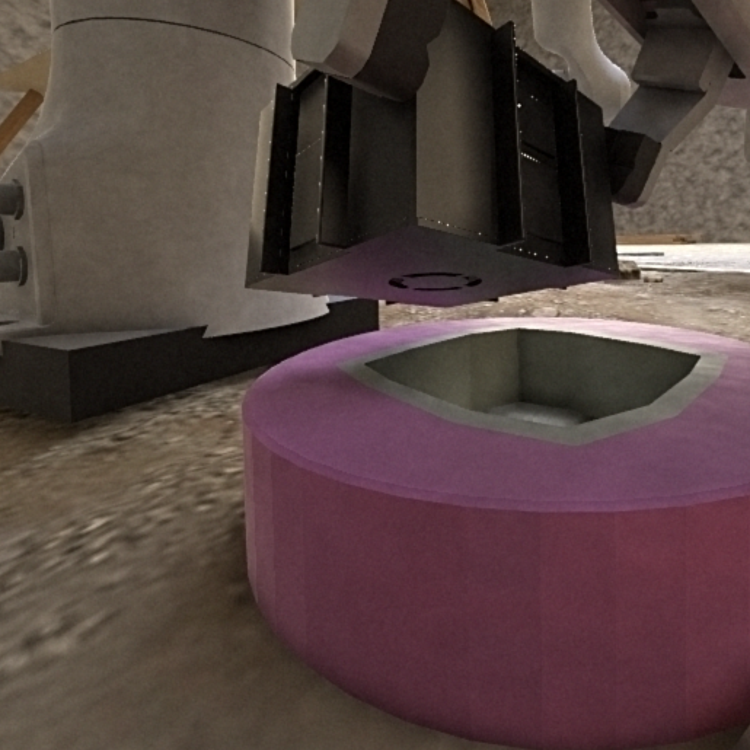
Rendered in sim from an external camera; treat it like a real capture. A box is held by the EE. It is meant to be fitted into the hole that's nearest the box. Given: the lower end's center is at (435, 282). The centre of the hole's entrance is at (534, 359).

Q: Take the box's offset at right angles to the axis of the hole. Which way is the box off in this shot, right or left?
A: It's off to the left.
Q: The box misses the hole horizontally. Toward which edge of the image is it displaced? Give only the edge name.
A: left
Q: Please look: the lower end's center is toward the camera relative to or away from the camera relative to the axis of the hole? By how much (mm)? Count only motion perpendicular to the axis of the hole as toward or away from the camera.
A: 13 mm toward
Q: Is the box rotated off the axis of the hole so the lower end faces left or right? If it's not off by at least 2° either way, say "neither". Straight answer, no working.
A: neither
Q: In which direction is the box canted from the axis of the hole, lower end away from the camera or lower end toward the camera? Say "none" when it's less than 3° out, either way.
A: toward
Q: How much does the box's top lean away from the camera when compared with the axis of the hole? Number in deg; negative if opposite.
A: 16
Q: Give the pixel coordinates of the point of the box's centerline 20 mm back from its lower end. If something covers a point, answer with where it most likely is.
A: (434, 203)
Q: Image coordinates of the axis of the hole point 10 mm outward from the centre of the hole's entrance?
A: (533, 322)
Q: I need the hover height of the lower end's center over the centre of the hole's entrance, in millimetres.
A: 22
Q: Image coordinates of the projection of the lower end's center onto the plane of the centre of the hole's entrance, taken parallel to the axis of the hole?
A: (437, 375)
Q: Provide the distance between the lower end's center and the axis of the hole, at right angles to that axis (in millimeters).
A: 28
